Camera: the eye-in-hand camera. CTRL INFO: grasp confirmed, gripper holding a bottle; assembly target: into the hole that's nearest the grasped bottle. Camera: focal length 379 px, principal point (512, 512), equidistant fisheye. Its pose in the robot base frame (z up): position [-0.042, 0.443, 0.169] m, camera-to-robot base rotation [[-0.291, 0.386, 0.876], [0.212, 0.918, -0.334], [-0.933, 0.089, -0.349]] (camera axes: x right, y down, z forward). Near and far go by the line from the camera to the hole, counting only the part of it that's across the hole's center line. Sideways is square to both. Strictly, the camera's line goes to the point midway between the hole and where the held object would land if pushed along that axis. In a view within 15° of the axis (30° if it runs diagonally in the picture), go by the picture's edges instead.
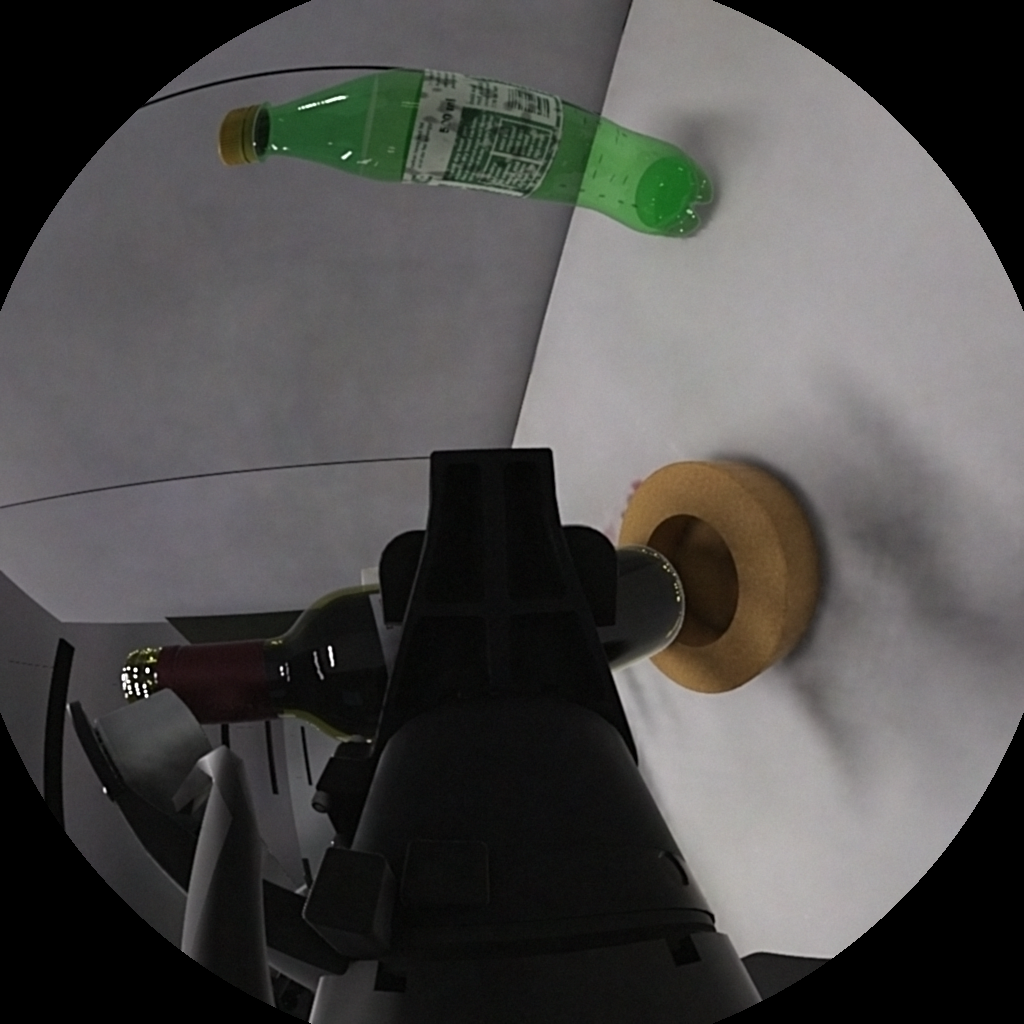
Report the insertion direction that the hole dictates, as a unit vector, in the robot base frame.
[0.00, 0.00, -1.00]
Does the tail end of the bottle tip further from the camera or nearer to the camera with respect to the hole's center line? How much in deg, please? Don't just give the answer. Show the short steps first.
Leading end at (644, 597)
50 mm back along its center line: (572, 619)
If it were straight, that would be at (564, 617)
The difference has a component of 6.3 px nearer to the camera
At about 0.94 px/mm, that's 6.3 / 0.94 = 6.7 mm
Its tail end leans asin(6.7 / 50) = 8° that way, so its leading end points further from the camera
Answer: 8° nearer
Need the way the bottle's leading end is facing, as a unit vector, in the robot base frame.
[0.13, -0.04, -0.99]
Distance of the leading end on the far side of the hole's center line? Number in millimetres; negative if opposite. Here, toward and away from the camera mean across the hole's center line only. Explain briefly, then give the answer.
Leading end at (644, 597), hole at (685, 582)
Gap along the axis ≈ 5.2 mm
Pushed straight in, it lands at (652, 595)
Its miss has a component of 35.4 px further from the camera
Scale that way ≈ 1.26 px/mm
Offset = 35.4 / 1.26 = 28.1 mm
Answer: +28.1
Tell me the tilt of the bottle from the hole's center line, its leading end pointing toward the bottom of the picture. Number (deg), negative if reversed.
-2
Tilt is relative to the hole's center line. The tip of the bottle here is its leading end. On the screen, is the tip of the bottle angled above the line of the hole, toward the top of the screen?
Yes
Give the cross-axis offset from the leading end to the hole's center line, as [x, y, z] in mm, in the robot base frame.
[-28.2, -0.7, 0.0]
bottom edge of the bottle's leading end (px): (657, 646)
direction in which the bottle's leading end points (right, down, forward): [0.88, -0.07, 0.47]
